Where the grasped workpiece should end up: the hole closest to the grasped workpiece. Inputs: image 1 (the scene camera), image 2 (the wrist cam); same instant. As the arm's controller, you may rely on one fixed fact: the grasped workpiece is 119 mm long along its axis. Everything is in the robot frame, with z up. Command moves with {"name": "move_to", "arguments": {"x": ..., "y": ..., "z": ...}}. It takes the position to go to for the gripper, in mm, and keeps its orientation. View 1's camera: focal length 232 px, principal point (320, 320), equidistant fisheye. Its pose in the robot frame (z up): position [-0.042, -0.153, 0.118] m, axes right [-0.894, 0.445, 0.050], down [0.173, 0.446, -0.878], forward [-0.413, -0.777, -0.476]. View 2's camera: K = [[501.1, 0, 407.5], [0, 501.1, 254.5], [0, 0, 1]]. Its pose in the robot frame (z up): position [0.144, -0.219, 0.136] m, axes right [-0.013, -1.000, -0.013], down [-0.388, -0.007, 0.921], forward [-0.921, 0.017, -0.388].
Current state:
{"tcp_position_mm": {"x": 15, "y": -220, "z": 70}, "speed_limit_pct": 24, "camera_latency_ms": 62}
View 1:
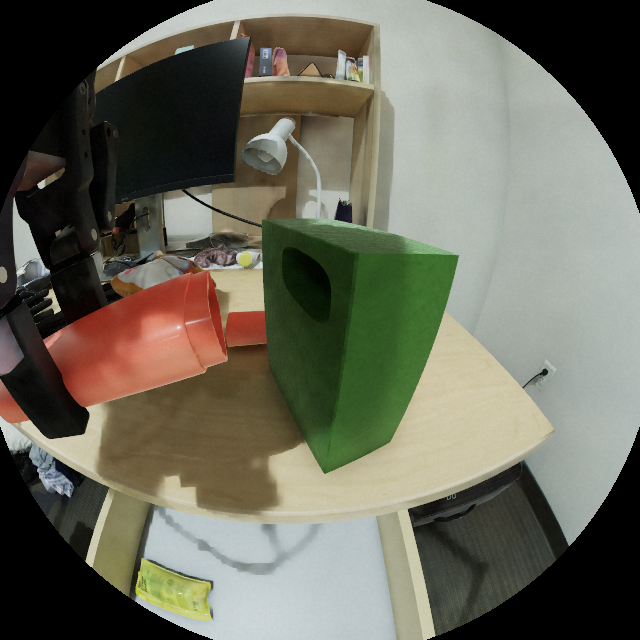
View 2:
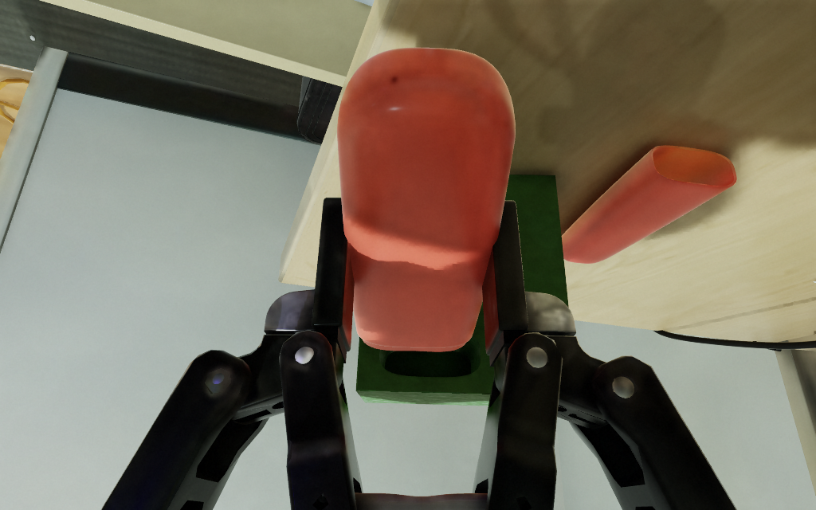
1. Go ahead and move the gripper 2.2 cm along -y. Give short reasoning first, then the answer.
Now at {"x": 15, "y": -220, "z": 70}
Move by {"x": 0, "y": -22, "z": 0}
x: 15 + 0 = 15
y: -220 - 22 = -242
z: 70 + 0 = 70
Answer: {"name": "move_to", "arguments": {"x": 15, "y": -242, "z": 70}}
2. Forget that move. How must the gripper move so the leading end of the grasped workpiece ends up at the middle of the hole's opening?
{"name": "move_to", "arguments": {"x": -15, "y": -227, "z": 73}}
